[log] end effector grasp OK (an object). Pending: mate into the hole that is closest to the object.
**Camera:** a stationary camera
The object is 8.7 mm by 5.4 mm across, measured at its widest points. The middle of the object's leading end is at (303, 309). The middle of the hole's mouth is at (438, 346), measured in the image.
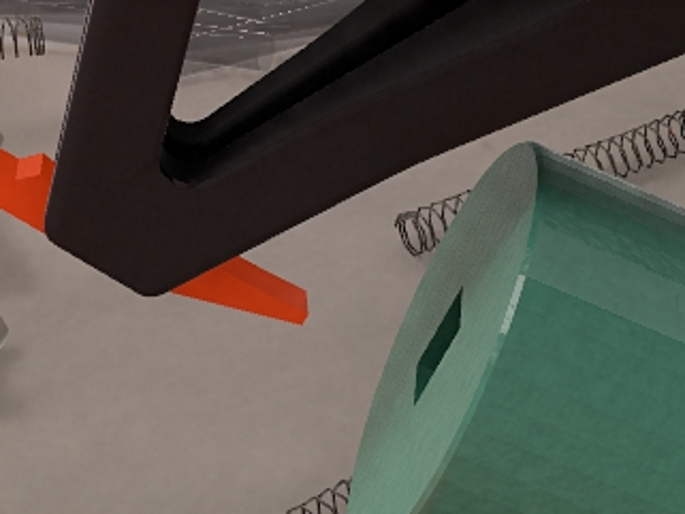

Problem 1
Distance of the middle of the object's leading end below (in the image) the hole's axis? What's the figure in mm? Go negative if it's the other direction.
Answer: 2
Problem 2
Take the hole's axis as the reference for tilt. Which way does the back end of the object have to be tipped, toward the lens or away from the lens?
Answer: Away from the lens
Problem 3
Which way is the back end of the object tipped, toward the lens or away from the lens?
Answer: Toward the lens
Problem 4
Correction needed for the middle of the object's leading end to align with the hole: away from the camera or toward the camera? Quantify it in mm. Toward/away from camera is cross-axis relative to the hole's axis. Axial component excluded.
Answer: 5 mm toward
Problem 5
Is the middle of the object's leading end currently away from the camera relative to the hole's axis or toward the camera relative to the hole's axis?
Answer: away
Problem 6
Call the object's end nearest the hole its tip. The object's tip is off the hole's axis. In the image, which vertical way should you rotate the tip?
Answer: Up
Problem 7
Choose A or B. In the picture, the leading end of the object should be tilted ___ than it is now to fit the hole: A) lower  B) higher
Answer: B
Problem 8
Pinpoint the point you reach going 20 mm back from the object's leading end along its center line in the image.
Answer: (142, 229)
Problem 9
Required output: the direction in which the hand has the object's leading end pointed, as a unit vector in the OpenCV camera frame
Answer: [0.87, 0.45, 0.22]
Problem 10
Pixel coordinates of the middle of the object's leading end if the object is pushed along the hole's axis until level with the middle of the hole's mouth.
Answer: (422, 359)
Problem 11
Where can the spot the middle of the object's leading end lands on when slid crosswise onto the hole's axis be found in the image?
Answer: (316, 295)
